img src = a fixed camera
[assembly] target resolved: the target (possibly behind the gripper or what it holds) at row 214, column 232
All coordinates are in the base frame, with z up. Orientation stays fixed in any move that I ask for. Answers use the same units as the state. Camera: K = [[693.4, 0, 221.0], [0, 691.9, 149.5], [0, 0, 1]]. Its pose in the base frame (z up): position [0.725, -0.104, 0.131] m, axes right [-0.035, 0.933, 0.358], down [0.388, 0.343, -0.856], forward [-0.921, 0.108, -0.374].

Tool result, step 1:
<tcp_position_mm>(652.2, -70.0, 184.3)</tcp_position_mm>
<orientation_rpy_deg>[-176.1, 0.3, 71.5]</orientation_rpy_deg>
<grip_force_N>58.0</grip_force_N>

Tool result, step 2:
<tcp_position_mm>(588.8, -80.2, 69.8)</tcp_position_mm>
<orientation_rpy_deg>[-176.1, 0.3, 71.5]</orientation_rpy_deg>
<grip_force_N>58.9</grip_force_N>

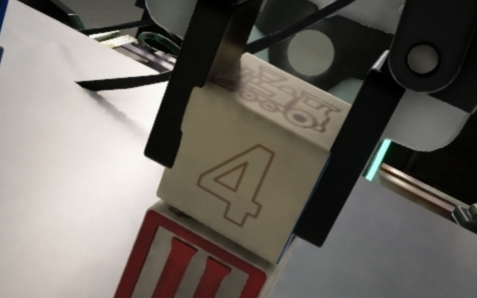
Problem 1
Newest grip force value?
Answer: 58.9 N
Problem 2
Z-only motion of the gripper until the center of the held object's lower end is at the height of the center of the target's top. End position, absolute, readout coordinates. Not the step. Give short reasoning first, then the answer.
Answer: Now at (588.8, -80.2, 69.8)
Move by (0.0, 0.0, -2.8)
x: 588.8 + 0.0 = 588.8
y: -80.2 + 0.0 = -80.2
z: 69.8 - 2.8 = 67.0
So: (588.8, -80.2, 67.0)
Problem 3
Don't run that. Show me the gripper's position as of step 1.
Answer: (652.2, -70.0, 184.3)
